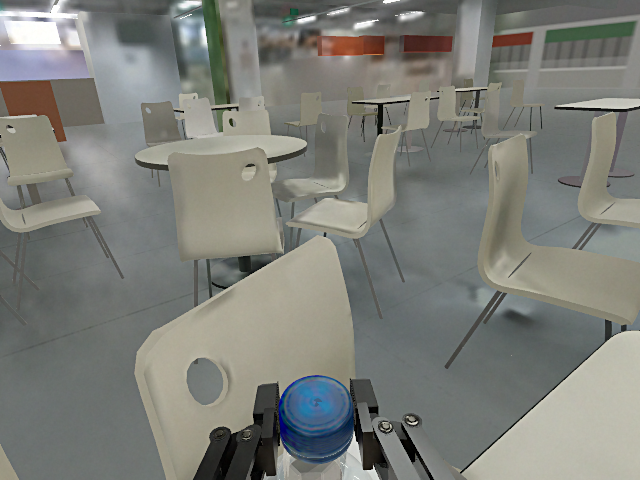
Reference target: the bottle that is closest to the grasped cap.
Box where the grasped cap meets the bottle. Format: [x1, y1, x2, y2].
[260, 370, 370, 480]
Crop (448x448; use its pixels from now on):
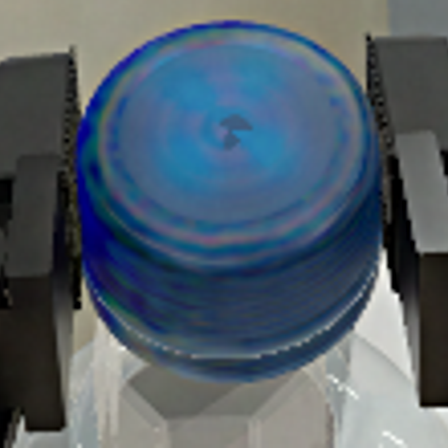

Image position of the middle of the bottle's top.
[209, 322]

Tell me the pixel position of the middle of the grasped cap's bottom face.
[231, 244]

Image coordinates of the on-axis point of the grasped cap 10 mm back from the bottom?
[229, 178]

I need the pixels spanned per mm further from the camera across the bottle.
8.2

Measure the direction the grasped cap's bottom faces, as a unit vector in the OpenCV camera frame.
[0.02, 0.89, 0.45]

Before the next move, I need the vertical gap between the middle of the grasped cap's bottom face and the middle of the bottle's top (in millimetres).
11

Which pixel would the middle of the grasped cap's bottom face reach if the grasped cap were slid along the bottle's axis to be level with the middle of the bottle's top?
[235, 318]

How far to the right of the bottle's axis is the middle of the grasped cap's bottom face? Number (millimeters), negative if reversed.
3

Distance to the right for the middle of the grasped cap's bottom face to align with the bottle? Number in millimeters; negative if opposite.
-3

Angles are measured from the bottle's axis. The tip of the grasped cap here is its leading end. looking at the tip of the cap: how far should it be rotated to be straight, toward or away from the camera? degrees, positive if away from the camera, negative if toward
-3°

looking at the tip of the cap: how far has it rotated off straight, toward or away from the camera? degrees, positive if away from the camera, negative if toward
+3°
